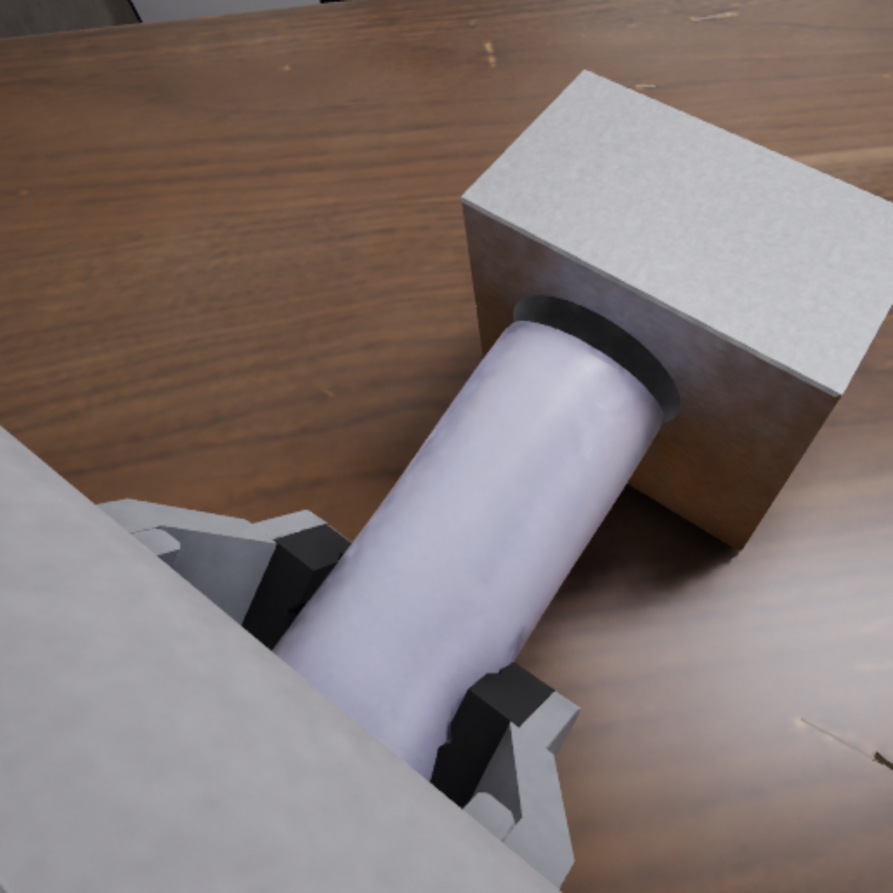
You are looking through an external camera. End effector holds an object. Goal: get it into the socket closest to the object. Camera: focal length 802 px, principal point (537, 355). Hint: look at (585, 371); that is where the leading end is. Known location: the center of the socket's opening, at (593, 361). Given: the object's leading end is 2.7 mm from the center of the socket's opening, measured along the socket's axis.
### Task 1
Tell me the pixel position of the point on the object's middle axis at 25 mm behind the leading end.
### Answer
(512, 480)

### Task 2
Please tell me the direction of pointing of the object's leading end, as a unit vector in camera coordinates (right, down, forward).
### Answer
[0.55, -0.78, 0.30]

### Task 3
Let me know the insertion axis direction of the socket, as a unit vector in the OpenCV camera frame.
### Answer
[0.56, -0.71, 0.43]

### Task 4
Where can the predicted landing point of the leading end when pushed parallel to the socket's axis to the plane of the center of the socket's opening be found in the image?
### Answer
(593, 361)

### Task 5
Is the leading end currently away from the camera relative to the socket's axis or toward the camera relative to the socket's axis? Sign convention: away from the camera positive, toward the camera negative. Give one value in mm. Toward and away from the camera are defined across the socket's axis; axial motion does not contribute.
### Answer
0.1

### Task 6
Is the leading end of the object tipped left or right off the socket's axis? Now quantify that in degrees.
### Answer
3 degrees left

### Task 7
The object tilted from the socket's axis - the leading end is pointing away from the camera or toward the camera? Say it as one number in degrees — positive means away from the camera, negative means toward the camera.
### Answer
-8
